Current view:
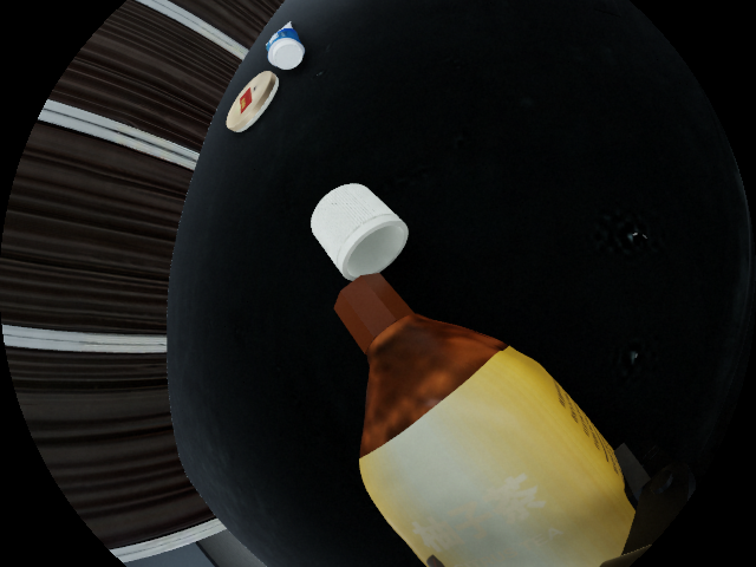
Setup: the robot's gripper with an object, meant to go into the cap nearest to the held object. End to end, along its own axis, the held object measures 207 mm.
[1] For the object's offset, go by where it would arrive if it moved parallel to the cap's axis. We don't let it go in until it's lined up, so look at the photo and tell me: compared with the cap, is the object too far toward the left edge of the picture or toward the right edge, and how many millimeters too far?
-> Toward the left edge, 14.7 mm
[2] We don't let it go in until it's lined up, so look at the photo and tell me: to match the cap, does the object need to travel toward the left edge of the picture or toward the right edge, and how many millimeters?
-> Toward the right edge, 14.7 mm
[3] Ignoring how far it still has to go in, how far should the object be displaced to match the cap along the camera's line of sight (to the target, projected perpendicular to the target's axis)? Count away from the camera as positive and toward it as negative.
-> -10.6 mm
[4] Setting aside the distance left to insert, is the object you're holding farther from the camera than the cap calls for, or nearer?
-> Farther
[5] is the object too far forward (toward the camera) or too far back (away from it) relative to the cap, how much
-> too far back, 10.6 mm
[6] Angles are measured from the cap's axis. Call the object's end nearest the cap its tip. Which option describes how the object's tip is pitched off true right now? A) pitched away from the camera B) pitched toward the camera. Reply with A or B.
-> A
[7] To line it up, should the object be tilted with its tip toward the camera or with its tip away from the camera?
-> Tilt it 6° with its tip toward the camera.
